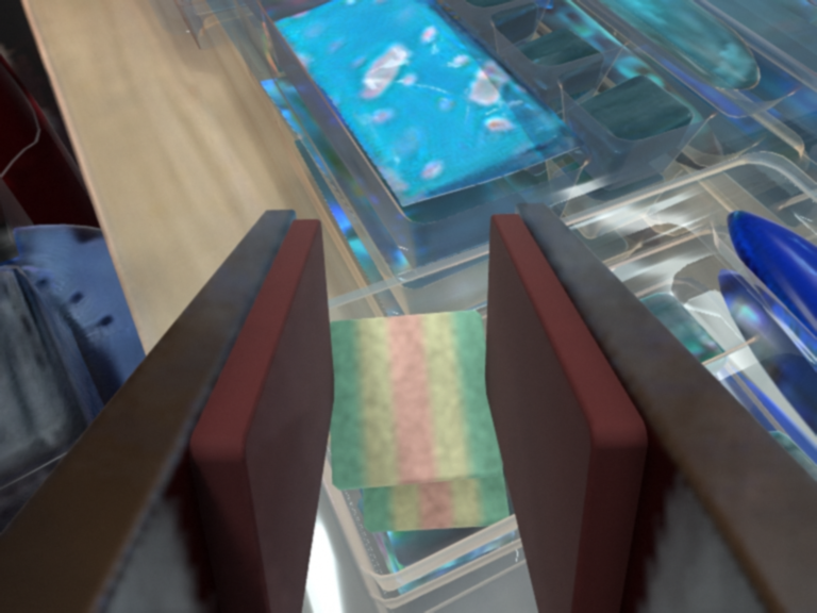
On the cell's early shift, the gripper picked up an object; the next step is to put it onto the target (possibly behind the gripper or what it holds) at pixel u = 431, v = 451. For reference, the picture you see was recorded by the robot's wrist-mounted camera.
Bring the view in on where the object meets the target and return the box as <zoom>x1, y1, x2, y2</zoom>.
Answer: <zoom>270, 250, 590, 570</zoom>
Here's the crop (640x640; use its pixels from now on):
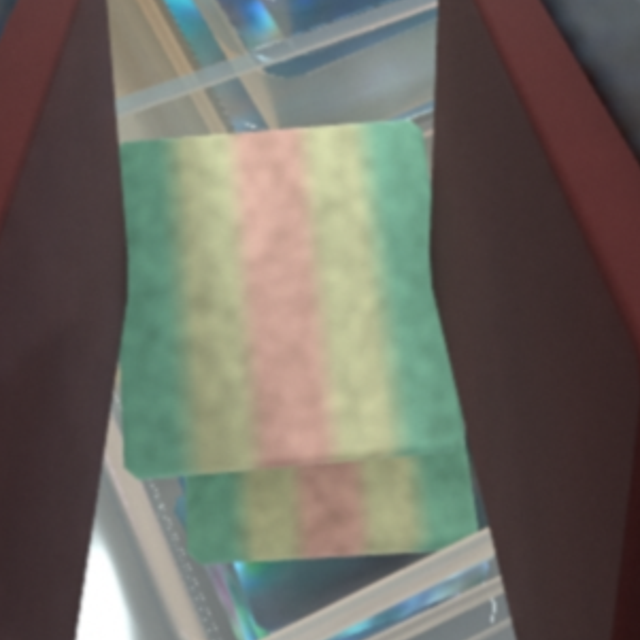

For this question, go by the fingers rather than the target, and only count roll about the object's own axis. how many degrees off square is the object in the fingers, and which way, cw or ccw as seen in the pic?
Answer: 3° ccw

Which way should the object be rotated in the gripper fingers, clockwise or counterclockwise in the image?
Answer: Clockwise

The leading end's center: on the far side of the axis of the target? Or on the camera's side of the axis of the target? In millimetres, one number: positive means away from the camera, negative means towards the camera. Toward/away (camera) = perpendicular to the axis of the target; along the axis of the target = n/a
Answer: 0

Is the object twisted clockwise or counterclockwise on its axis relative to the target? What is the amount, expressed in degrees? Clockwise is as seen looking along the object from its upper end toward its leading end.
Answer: counterclockwise, 2°

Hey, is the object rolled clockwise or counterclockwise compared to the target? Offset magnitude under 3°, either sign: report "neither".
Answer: neither

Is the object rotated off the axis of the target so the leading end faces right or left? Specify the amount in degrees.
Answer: left, 1°

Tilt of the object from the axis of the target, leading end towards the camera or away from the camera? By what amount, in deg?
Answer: away, 14°

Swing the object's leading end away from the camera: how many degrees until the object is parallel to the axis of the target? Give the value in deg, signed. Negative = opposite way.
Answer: -14
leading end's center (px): (280, 297)
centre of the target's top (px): (322, 402)
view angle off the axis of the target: 23°
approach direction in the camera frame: [0.01, 0.59, 0.81]
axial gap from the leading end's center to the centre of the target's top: 16 mm
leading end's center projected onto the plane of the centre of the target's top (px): (281, 399)
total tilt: 14°
